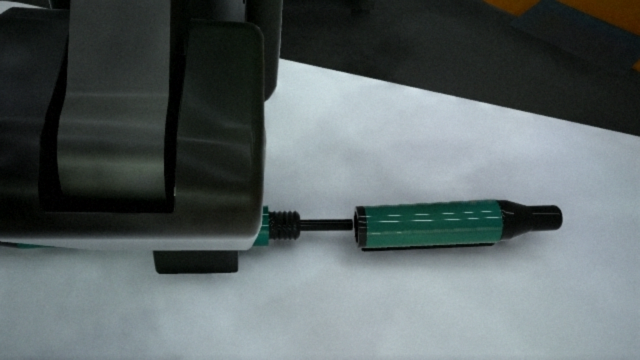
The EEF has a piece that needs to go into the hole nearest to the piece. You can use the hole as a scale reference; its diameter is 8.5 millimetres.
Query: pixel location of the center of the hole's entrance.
(356, 227)
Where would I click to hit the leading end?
(352, 224)
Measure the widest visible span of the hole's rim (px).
32 px
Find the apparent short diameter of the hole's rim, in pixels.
4 px
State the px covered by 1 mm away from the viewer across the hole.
0.4
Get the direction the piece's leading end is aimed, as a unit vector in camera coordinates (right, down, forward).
[0.99, 0.00, 0.11]
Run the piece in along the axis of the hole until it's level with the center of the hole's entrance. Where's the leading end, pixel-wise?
(354, 224)
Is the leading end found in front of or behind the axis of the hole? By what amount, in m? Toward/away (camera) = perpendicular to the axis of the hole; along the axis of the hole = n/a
Unclear from this view: probably between 0.0000 m and 0.0100 m behind. I'd look again from closer, or from another side.
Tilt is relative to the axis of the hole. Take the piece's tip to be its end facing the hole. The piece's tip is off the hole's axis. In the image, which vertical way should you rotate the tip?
Up
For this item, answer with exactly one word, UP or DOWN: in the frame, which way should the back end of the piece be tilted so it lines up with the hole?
DOWN
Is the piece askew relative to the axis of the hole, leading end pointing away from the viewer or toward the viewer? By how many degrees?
Away, 3.2°
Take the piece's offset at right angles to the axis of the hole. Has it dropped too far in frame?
No
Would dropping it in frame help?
Yes
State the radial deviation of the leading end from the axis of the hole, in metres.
0.0046 m
